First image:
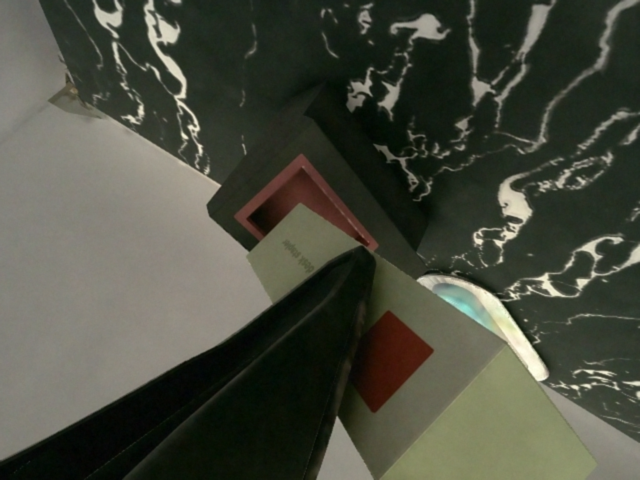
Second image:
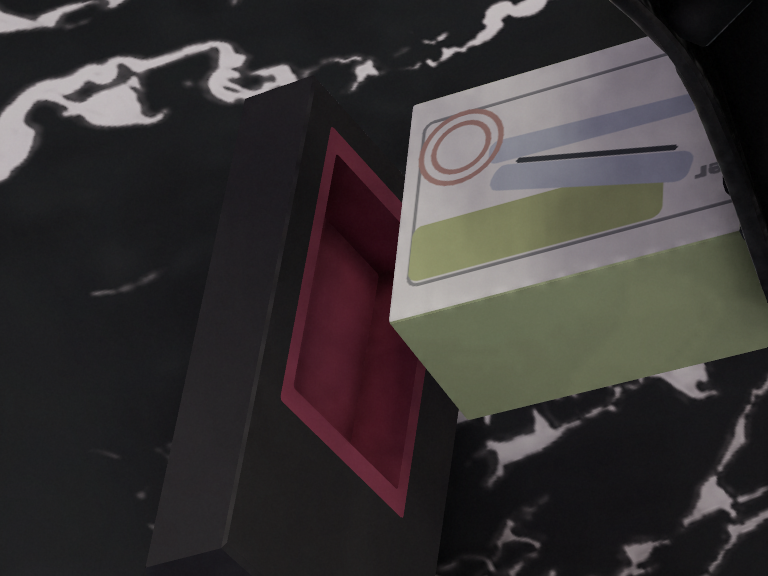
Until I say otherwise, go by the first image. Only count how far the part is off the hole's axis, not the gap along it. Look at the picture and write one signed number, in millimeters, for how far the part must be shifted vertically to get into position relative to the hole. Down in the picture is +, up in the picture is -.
-6.9 mm
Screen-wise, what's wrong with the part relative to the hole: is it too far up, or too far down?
It's too far down on the screen.
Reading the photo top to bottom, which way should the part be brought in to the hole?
Toward the top
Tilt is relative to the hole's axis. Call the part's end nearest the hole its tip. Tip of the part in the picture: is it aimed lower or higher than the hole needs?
lower
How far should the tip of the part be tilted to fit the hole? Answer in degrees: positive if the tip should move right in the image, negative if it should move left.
+2°
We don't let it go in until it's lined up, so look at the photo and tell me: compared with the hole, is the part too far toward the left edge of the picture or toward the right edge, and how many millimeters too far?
Toward the left edge, 7.6 mm
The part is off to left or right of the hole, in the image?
Left
